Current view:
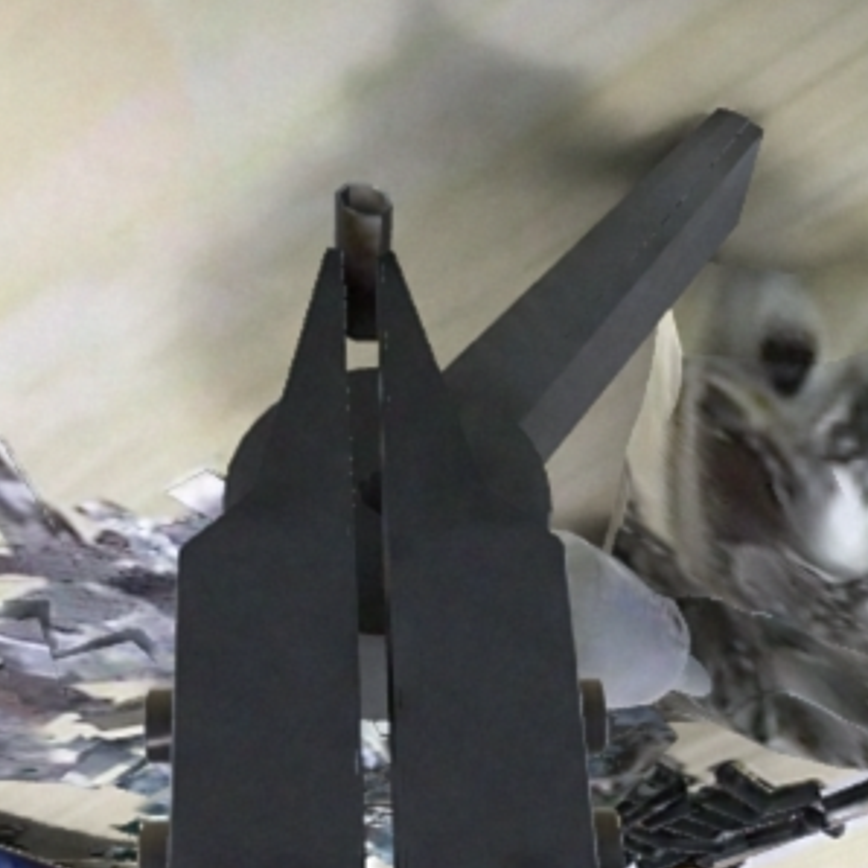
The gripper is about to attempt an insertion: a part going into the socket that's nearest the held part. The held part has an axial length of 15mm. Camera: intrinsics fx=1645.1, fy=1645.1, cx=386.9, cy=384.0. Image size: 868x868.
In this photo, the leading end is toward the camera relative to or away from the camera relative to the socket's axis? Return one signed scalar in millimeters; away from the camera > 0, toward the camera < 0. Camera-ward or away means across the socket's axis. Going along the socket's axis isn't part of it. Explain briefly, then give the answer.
Leading end at (360, 325), socket at (387, 493)
Gap along the axis ≈ 18.7 mm
Pushed straight in, it lands at (357, 445)
Its miss has a component of 46.3 px away from the camera
Scale that way ≈ 8.3 px/mm
Offset = 46.3 / 8.3 = 5.6 mm
=> 5.6
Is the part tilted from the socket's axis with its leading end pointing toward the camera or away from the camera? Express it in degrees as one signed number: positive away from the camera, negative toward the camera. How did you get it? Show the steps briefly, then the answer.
If it were straight, the part would be seen about 40° from end-on
It's seen about 46° from end-on
Its rear end leans 46 - 40 = 6° away from the camera, so its leading end points toward the camera
=> -6
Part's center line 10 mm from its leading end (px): (362, 242)
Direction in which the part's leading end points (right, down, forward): [-0.03, 0.69, 0.72]
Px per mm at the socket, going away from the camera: 8.5
